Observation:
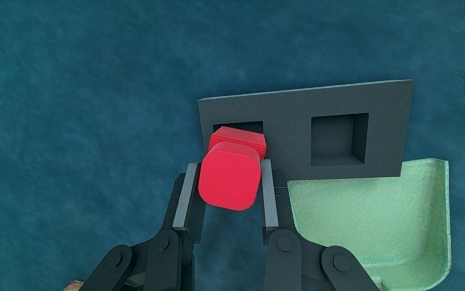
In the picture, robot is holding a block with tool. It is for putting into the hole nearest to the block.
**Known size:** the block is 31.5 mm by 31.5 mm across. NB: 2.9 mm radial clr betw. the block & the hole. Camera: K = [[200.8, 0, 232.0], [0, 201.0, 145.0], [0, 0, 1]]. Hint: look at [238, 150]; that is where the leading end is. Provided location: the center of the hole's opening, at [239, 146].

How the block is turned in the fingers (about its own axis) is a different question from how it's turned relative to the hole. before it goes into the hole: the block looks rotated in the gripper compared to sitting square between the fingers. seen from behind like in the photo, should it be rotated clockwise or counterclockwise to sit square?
counterclockwise
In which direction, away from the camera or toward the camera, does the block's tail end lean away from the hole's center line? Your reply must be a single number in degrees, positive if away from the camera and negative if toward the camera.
-4
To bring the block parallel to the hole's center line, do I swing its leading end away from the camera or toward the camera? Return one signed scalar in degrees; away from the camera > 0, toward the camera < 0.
-4
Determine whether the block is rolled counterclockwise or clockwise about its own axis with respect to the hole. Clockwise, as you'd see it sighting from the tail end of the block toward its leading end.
clockwise
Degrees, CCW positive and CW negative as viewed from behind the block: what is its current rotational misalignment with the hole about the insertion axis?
-15°
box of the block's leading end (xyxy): [214, 125, 264, 174]
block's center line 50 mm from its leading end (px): [230, 175]
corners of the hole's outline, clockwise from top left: [212, 124], [263, 120], [265, 168], [218, 170]
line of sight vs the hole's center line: 18 degrees
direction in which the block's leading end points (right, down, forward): [0.11, -0.23, 0.97]
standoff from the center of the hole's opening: 4.0 mm
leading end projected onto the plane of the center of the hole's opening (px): [239, 148]
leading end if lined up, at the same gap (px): [239, 148]
